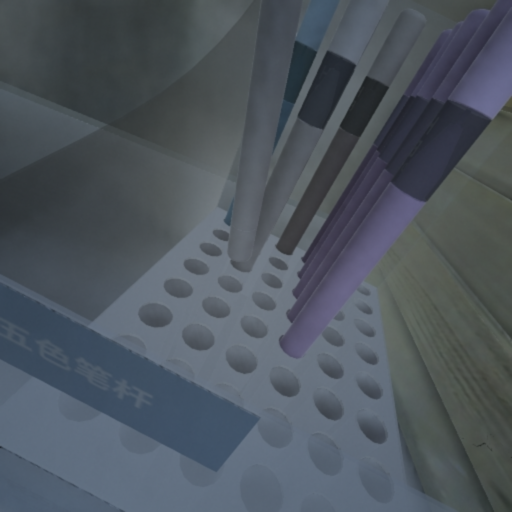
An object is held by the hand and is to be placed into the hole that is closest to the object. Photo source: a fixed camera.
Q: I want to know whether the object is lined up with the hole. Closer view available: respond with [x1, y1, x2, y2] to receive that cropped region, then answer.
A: [170, 170, 330, 330]
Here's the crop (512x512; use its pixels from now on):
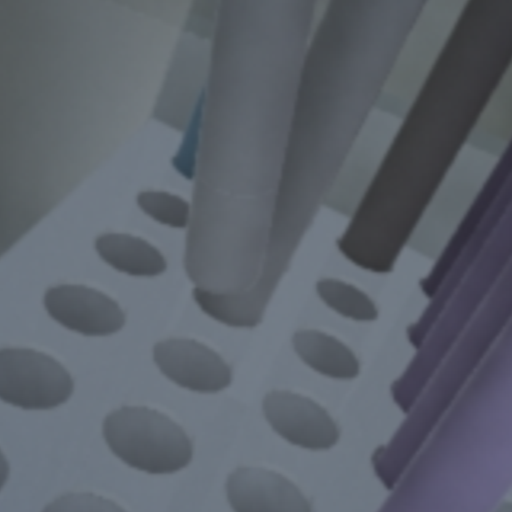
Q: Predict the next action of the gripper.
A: Swing the object's top 11.7° right and 5.7° to the far side, pivoting on its lower end. Shift the object 1 mm right and 2 mm to the near side. Then slide it straight in.
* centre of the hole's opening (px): (193, 361)
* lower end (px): (220, 274)
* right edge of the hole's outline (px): (233, 379)
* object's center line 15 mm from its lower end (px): (240, 156)
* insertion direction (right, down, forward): [-0.38, 0.76, 0.53]
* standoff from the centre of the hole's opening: 11 mm
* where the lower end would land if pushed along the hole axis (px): (187, 346)
